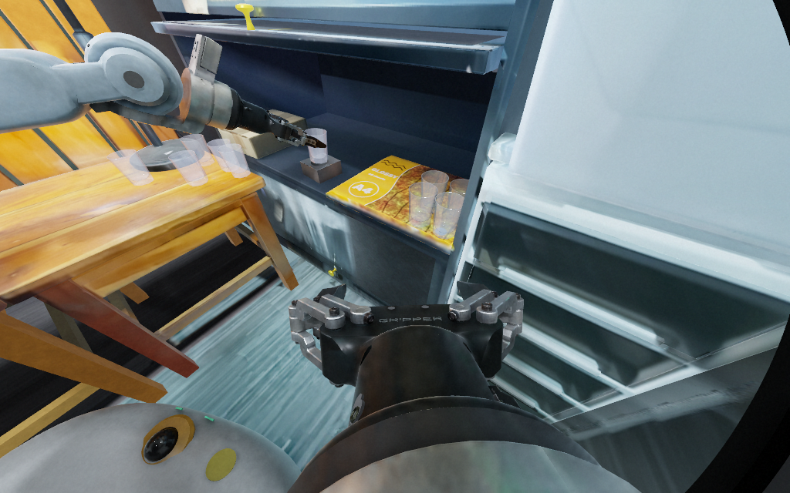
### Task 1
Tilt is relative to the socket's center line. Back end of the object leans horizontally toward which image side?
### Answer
Right
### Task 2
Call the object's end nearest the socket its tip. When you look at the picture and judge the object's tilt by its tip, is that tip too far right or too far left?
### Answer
The tip is too far left.
